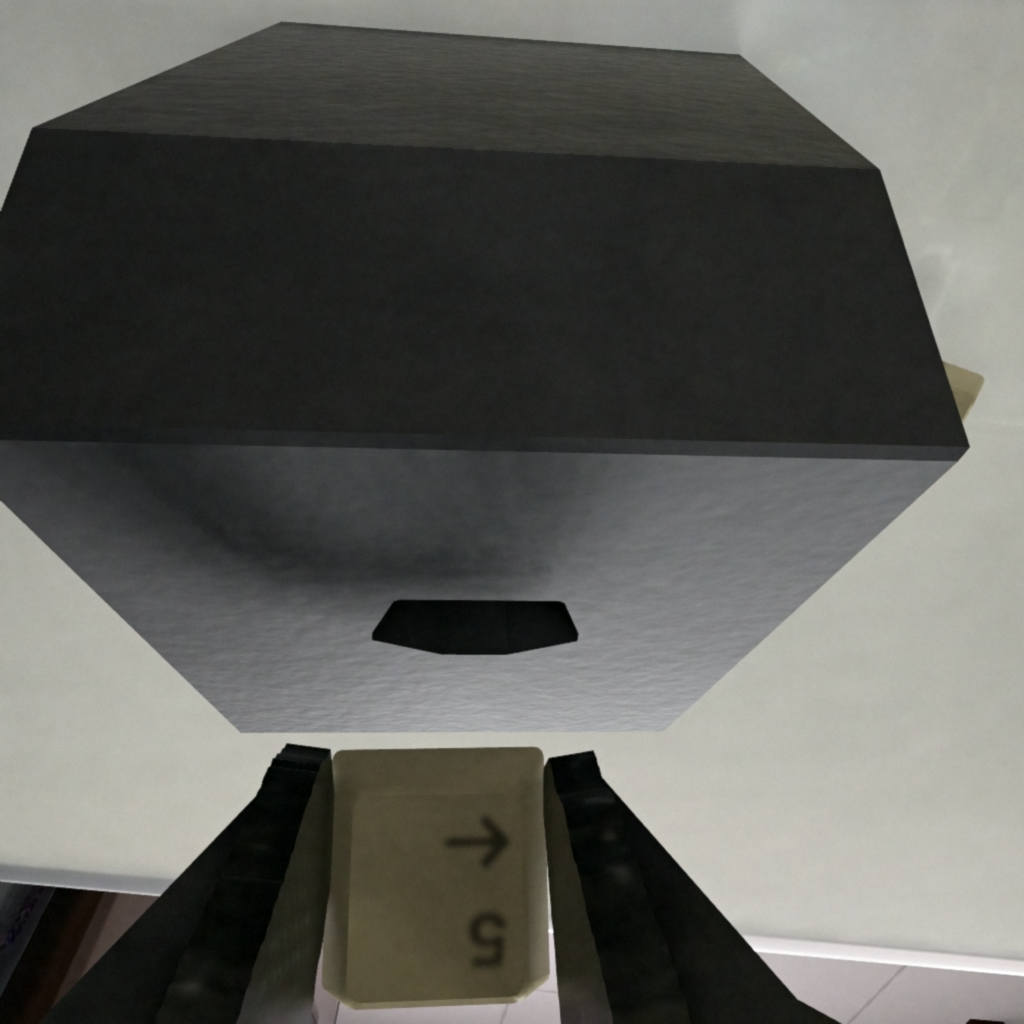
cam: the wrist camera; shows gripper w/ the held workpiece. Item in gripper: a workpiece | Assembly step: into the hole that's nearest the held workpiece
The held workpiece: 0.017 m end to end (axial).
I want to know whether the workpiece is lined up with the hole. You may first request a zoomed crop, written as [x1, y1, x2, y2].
[140, 454, 710, 1024]
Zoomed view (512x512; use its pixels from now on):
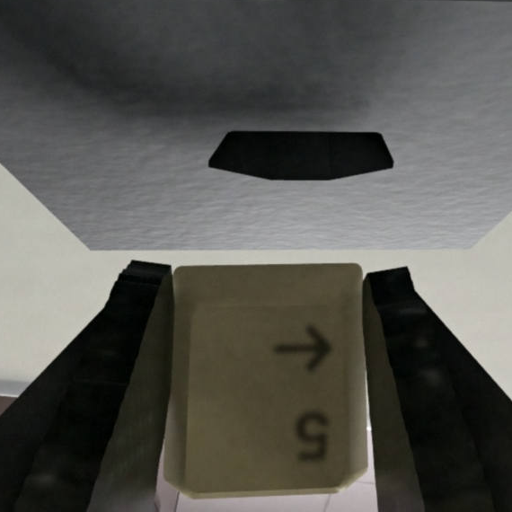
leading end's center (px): (268, 263)
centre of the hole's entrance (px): (302, 158)
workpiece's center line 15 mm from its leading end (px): (266, 455)
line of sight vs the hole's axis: 71°
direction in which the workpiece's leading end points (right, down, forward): [-0.02, -0.95, 0.32]
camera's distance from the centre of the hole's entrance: 7.1 cm
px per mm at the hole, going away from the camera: 3.4
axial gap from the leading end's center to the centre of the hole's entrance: 10 mm
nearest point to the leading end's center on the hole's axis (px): (302, 266)
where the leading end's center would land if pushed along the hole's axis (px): (271, 152)
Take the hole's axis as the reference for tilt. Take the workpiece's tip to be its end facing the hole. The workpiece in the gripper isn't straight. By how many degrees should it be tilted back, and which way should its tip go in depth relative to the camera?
9°, tip away from the camera
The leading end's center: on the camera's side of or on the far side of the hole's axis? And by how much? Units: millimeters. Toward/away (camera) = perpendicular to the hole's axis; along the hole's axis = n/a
camera's side, 2 mm
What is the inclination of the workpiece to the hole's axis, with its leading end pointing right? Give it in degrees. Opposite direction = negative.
-1
